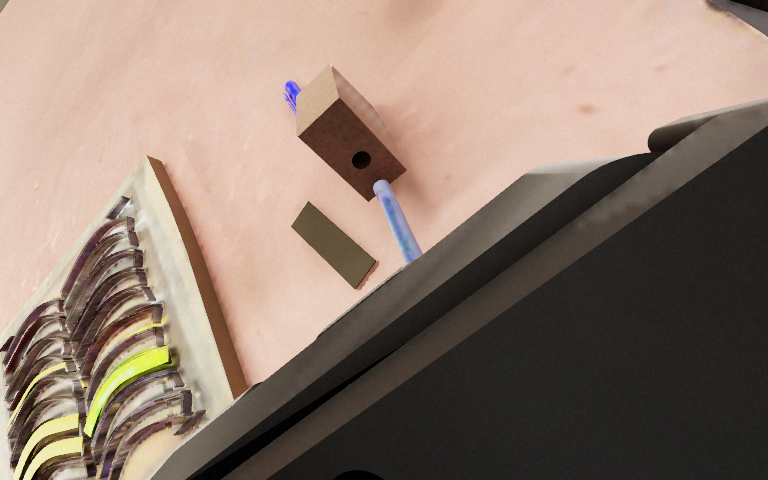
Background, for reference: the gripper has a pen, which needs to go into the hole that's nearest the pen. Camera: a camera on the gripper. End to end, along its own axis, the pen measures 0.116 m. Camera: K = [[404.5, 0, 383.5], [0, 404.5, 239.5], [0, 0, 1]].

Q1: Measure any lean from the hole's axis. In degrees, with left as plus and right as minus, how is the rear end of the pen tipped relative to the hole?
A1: -5°
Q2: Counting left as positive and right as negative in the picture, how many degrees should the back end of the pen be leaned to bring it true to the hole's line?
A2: 5°
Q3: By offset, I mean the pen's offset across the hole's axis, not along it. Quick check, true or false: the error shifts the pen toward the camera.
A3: False
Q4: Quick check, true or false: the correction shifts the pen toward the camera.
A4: True
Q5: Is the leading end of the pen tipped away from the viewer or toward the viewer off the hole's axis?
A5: Toward
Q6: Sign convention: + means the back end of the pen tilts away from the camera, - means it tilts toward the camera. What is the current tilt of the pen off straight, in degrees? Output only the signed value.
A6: +11
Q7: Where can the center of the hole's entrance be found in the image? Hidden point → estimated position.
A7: x=361, y=160
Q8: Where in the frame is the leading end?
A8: x=381, y=186
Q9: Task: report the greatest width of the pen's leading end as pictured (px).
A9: 17 px
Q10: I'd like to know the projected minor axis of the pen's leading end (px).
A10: 13 px
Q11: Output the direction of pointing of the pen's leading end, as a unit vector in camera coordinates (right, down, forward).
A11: [-0.29, -0.69, 0.66]
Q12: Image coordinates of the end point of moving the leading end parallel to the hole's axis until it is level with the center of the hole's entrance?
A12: x=379, y=180
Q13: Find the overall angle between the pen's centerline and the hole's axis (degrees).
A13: 11°
